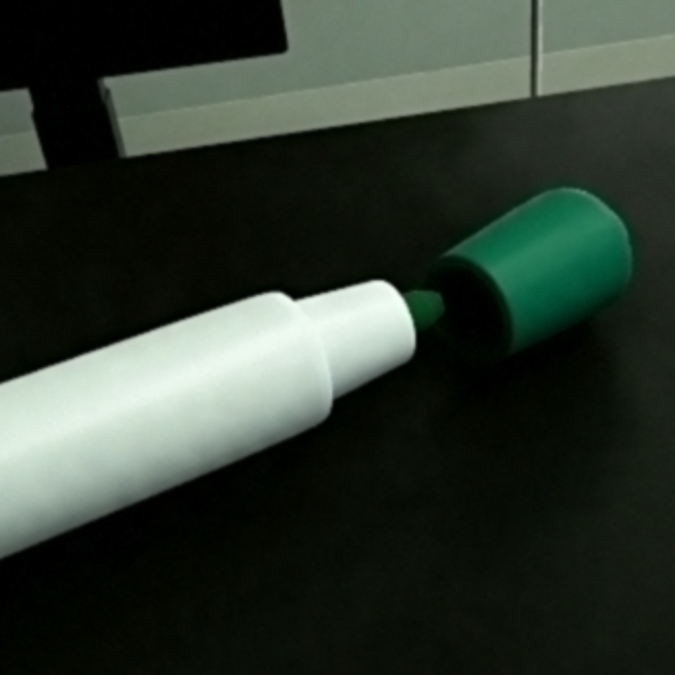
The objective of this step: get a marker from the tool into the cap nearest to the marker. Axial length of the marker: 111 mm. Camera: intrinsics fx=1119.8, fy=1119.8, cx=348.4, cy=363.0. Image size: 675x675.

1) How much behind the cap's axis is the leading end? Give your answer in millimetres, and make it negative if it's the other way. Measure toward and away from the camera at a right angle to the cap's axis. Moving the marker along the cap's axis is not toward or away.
0.7
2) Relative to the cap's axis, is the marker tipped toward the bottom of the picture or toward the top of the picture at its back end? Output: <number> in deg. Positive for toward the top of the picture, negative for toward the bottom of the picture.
7
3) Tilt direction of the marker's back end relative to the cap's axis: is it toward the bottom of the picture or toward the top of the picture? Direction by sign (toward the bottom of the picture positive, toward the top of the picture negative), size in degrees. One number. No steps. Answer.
-7
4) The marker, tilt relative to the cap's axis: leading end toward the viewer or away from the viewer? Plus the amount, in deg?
6° toward
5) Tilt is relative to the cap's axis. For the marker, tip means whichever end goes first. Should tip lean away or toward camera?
away
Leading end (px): [438, 302]
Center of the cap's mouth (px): [465, 311]
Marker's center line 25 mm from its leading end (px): [268, 368]
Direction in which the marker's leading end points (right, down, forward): [0.86, -0.34, 0.39]
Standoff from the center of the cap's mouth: 2.6 mm
